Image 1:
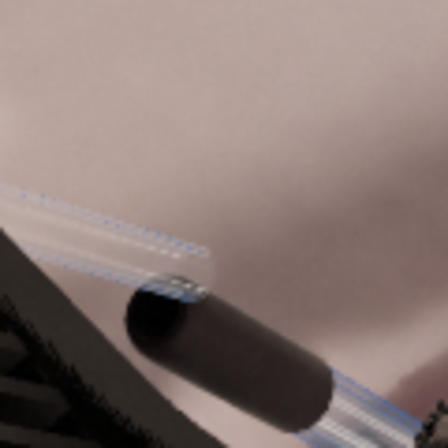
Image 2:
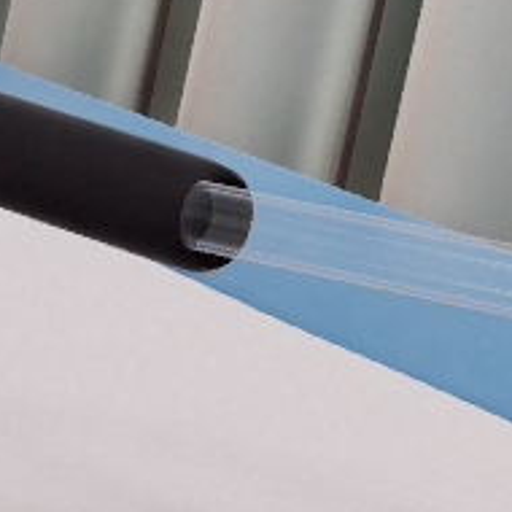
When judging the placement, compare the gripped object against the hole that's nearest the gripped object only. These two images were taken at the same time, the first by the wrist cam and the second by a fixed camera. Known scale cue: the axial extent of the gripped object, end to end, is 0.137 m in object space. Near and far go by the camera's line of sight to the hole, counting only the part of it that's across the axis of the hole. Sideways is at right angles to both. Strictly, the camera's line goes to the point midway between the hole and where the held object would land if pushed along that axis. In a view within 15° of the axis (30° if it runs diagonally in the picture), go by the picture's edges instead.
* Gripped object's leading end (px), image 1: (195, 274)
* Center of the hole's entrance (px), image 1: (156, 312)
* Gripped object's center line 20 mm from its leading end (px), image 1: (53, 231)
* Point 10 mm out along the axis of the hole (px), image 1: (94, 275)
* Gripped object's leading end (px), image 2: (198, 215)
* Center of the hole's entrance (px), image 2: (220, 223)
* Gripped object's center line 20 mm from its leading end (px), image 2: (421, 261)
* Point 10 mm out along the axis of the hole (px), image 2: (316, 260)
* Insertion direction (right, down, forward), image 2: [-0.64, -0.28, 0.71]
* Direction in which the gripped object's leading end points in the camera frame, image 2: [-0.76, -0.16, 0.63]
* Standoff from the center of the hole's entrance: 2.5 mm
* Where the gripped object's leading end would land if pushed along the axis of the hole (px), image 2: (174, 205)
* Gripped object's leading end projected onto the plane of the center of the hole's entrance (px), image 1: (209, 283)

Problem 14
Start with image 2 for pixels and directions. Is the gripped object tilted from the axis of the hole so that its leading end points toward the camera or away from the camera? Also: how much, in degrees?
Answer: Toward, 6.3°

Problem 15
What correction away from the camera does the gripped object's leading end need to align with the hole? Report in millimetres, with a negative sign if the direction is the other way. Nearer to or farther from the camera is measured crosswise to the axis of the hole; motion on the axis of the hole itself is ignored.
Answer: 6.8

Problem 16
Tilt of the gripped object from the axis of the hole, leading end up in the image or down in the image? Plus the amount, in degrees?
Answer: Down, 8.6°

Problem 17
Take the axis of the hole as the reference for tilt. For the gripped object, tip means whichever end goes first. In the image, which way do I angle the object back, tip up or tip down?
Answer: Tip up
